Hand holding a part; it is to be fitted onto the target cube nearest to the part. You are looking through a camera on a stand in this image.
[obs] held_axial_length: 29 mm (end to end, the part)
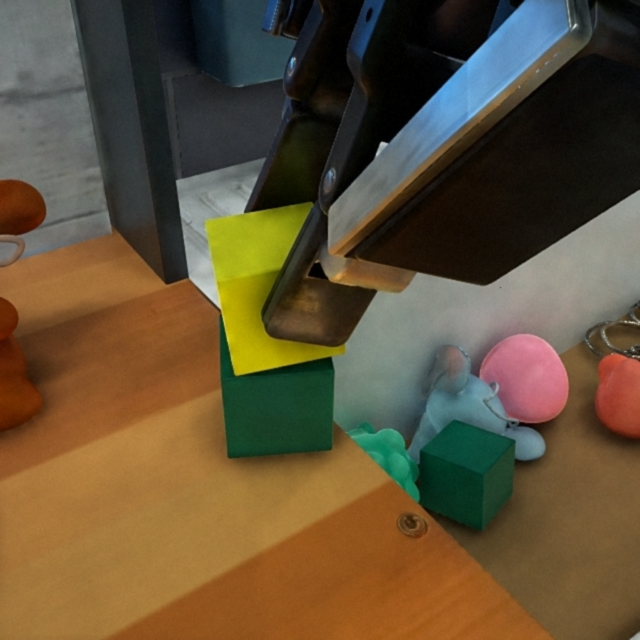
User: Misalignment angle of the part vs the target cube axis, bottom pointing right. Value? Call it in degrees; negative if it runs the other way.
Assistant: 5

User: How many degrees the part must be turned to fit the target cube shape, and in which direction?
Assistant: 6° clockwise

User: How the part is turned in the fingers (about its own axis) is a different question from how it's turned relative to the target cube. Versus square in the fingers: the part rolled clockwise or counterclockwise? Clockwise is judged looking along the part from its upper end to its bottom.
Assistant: Counterclockwise

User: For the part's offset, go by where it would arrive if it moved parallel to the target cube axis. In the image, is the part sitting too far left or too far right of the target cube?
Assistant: Right

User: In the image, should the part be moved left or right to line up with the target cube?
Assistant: Left

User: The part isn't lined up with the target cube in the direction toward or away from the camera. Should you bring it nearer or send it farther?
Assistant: Nearer
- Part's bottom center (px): [280, 331]
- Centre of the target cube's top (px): [274, 340]
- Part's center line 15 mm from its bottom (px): [274, 285]
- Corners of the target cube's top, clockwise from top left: [218, 312], [321, 306], [335, 370], [219, 379]
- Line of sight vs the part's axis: 52°
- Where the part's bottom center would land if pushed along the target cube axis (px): [281, 337]
